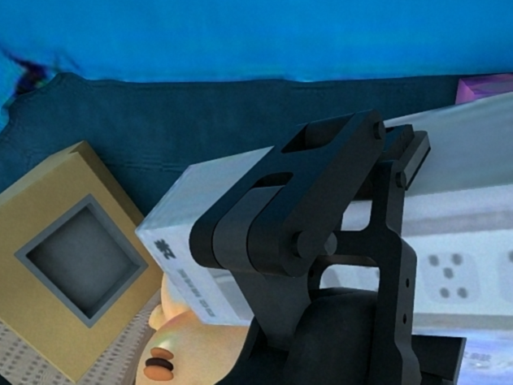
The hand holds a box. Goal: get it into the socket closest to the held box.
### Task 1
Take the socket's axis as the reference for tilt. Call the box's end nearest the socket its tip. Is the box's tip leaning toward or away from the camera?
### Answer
It's leaning toward the camera.

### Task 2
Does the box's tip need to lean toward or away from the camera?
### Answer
It needs to lean away from the camera.

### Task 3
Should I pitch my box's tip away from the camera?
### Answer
Yes.

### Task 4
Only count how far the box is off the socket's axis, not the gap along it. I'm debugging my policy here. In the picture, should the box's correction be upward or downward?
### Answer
Downward

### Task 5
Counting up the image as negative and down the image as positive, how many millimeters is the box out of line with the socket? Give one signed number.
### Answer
-26.2 mm

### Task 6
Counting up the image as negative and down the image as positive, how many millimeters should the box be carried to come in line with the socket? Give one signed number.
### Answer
+26.2 mm

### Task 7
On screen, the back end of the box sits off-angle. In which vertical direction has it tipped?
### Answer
Up

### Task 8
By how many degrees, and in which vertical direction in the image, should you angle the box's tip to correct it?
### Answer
10° up

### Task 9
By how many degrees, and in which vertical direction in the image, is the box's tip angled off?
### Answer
10° down
